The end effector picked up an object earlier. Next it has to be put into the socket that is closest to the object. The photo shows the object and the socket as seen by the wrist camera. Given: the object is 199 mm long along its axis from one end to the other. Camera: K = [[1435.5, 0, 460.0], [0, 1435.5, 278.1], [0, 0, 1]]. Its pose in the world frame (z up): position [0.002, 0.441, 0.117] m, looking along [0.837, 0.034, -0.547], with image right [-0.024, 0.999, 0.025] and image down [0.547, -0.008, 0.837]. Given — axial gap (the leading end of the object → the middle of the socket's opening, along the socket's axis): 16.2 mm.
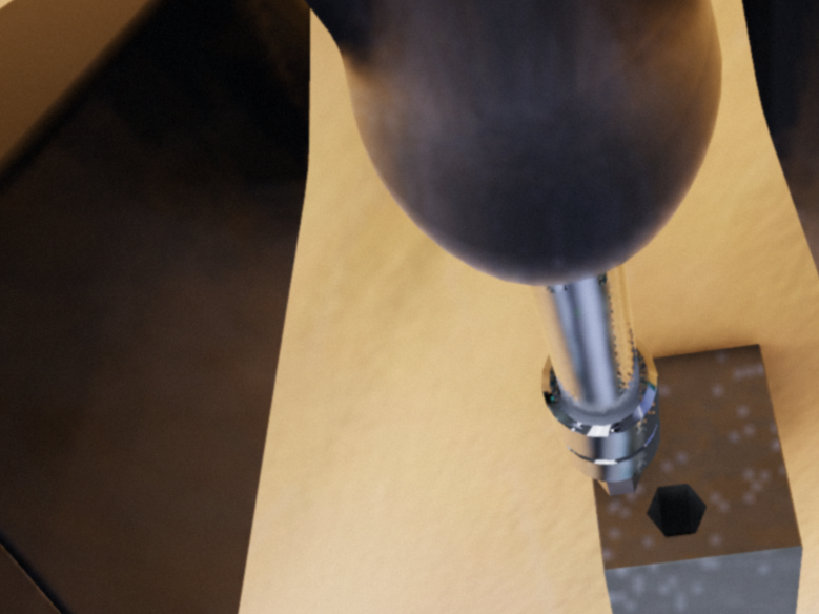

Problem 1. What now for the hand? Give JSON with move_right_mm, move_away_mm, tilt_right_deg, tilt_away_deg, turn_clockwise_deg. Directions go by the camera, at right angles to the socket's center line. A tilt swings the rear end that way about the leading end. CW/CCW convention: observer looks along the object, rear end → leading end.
{"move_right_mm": 7.7, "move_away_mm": 0.8, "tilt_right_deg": 0, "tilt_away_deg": 12, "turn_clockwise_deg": 0}

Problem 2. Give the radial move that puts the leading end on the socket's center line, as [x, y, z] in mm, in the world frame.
[-1.4, 7.6, -0.9]

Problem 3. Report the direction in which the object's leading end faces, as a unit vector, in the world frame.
[0.96, 0.18, -0.20]

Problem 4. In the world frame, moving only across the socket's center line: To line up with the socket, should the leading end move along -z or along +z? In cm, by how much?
-z, 0.09 cm

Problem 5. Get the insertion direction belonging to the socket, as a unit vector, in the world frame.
[0.98, 0.18, 0.00]

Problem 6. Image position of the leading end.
(619, 474)

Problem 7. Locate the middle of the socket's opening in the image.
(676, 509)

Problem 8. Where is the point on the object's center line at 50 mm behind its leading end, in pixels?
(596, 370)

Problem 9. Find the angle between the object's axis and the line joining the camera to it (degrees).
14°

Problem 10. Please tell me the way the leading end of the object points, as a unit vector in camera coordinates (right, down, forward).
[0.15, 0.36, 0.92]

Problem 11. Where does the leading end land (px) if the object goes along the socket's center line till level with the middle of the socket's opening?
(626, 519)

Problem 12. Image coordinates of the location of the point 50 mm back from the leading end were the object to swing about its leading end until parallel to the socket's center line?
(590, 289)

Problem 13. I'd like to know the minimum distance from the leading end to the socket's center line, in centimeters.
0.78 cm
